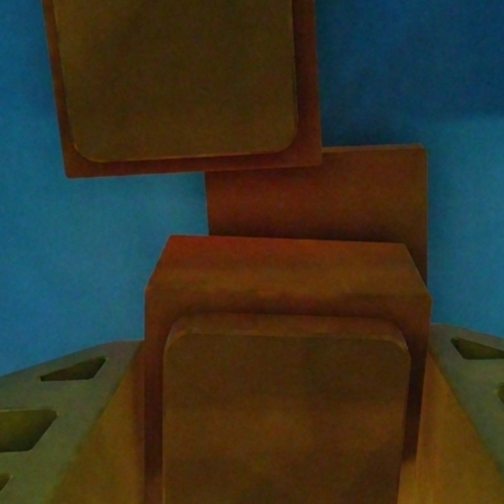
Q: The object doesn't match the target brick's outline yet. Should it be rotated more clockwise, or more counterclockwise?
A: It should be rotated more counterclockwise.
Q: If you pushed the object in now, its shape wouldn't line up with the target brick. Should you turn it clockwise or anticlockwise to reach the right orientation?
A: Turn it anticlockwise.
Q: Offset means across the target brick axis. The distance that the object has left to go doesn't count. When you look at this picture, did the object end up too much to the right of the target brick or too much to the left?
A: left
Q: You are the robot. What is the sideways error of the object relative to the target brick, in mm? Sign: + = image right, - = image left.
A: -5.8 mm
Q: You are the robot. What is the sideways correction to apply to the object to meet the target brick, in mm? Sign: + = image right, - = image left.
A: +5.8 mm
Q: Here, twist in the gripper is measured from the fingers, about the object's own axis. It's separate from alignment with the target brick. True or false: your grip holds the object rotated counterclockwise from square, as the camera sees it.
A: False
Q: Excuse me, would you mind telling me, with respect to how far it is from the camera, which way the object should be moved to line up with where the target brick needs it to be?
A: Farther from the camera
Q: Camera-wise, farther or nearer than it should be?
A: Nearer
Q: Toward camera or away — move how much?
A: 6.2 mm away from the camera.
